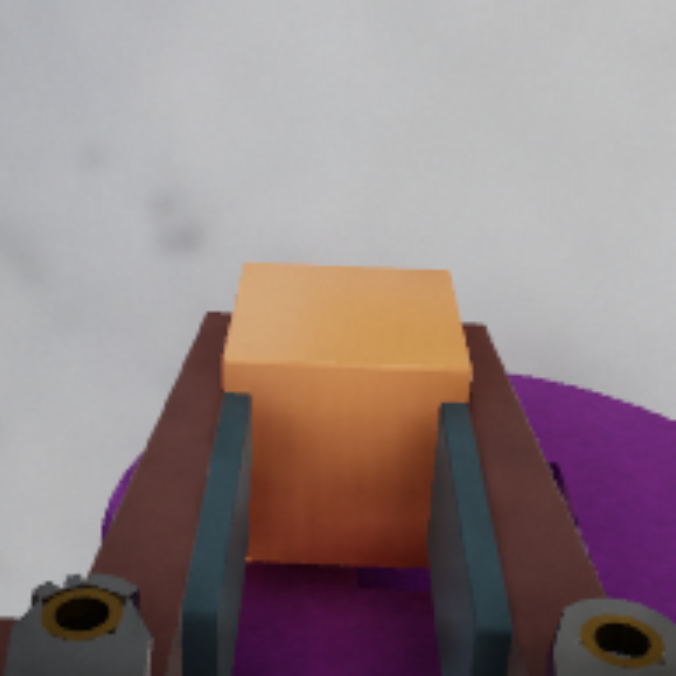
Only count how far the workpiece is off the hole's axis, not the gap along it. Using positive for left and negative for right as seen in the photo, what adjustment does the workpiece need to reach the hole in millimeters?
-17.2 mm
